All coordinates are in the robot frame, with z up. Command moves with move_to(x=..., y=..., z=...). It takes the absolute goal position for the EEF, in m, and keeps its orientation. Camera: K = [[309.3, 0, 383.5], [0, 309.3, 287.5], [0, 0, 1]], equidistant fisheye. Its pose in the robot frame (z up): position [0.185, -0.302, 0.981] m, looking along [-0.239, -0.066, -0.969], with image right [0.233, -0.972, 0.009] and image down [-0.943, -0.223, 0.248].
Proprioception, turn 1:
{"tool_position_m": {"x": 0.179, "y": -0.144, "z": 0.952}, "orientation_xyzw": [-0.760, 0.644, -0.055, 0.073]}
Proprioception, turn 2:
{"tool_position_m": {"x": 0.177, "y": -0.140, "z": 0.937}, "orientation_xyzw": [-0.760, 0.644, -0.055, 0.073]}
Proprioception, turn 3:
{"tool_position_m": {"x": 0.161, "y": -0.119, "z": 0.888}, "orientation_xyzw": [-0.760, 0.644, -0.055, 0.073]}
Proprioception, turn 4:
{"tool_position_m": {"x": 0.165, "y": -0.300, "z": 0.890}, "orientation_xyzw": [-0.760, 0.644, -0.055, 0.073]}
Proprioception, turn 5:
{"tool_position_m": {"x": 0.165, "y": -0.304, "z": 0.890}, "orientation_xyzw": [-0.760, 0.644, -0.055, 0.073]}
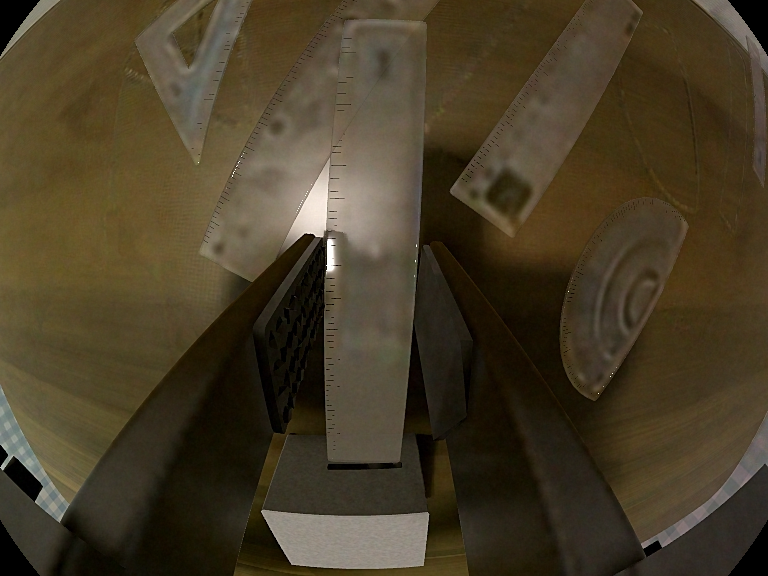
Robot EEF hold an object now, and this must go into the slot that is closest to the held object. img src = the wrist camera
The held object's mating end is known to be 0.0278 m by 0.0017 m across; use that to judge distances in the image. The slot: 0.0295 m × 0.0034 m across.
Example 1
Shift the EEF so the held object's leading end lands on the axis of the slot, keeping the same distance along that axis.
move_to(x=0.165, y=-0.304, z=0.890)
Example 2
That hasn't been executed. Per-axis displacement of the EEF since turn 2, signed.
{"x": -0.012, "y": -0.164, "z": -0.047}
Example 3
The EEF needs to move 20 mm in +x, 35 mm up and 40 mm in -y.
move_to(x=0.185, y=-0.344, z=0.925)
